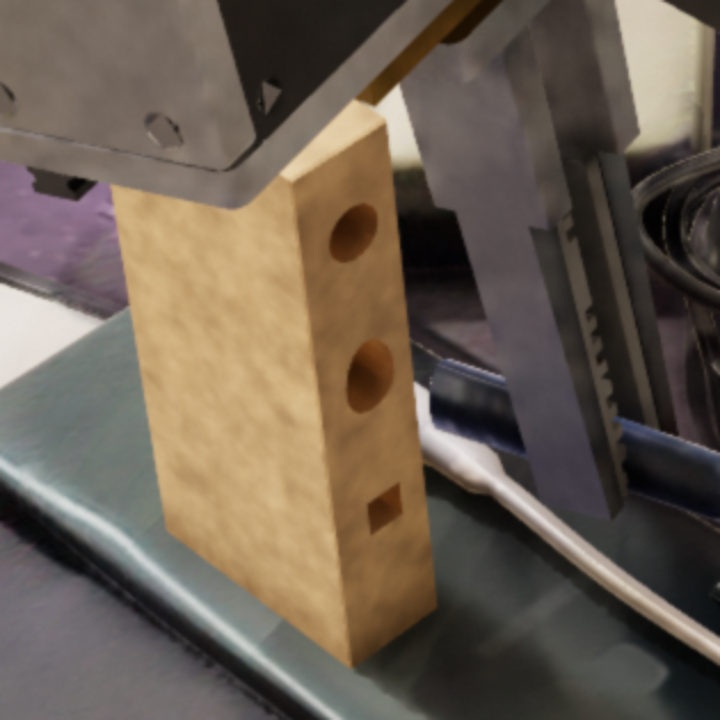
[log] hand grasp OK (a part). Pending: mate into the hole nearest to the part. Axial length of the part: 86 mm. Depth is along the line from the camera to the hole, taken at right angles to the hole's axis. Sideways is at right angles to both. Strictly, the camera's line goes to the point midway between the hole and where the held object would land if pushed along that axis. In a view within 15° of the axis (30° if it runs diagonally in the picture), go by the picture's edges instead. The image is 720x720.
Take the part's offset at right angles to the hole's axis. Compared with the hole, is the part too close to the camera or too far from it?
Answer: Too close

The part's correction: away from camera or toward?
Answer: Away from the camera.

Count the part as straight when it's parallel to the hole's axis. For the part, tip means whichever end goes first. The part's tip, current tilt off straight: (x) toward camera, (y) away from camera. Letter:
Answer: x

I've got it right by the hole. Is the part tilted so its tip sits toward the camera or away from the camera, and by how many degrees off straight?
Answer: Tip toward the camera, 7°

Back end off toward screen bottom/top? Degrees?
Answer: Toward screen top, 13°

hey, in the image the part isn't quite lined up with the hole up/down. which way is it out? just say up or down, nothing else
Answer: up
